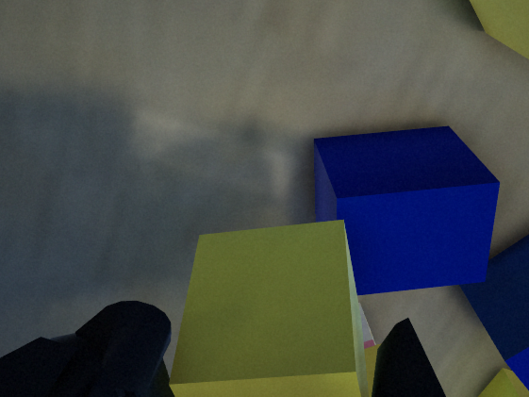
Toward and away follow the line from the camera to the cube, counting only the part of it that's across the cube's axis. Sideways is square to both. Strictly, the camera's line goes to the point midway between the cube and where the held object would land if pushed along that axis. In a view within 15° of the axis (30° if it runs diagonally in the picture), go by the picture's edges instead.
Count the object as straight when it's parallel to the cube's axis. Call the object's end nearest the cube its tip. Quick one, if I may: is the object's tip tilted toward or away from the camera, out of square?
Toward
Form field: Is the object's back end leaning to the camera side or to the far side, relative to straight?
The back end leans 6° to the far side.
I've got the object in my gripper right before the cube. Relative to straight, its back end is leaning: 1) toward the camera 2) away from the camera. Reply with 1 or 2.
2
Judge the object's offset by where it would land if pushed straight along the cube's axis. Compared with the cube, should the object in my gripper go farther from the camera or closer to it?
It should go farther from the camera.
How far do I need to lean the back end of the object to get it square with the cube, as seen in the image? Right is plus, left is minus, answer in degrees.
12°
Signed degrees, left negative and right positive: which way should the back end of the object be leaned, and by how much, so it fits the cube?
+12°
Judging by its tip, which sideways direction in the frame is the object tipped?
Right
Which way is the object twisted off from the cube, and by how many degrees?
Counterclockwise, 9°
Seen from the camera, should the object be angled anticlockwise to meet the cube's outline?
No
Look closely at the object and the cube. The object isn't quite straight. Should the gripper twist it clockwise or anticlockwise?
clockwise
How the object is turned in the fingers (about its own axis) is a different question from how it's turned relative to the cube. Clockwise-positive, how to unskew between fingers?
+6°
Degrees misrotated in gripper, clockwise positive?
-6°
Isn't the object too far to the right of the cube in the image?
No
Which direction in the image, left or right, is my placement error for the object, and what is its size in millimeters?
Left, 28 mm
